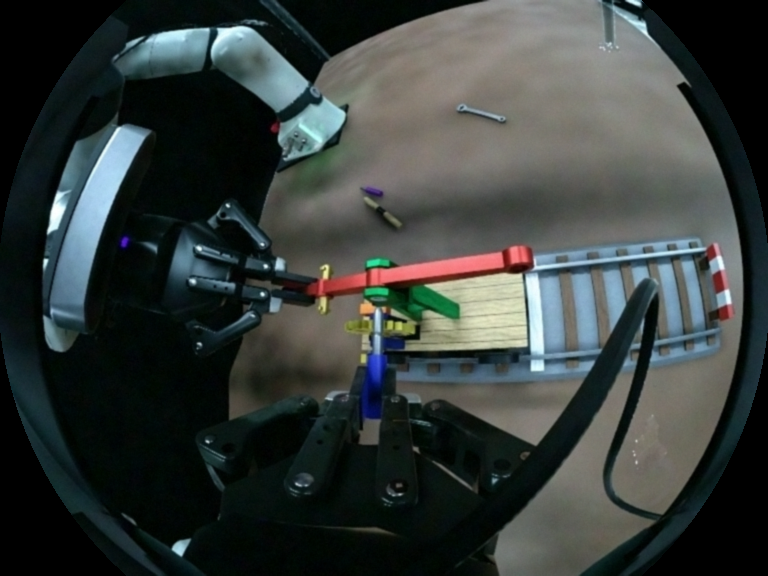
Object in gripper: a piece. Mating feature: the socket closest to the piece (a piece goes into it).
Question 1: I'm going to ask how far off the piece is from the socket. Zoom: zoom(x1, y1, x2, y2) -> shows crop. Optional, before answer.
zoom(310, 270, 410, 370)
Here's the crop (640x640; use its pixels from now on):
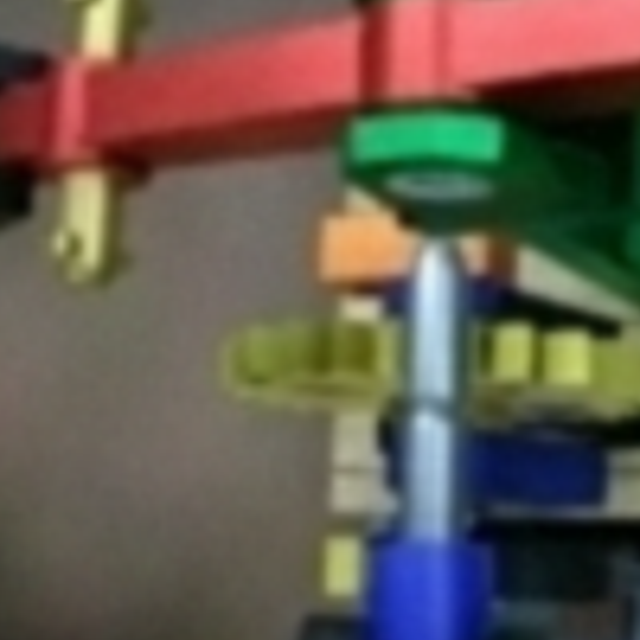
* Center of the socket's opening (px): (440, 185)
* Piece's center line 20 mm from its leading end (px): (434, 435)
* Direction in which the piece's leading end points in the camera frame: [0.02, -0.94, 0.35]
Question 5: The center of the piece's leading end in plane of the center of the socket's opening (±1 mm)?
No
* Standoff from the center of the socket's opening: 8.3 mm
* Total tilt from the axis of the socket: 5 deg
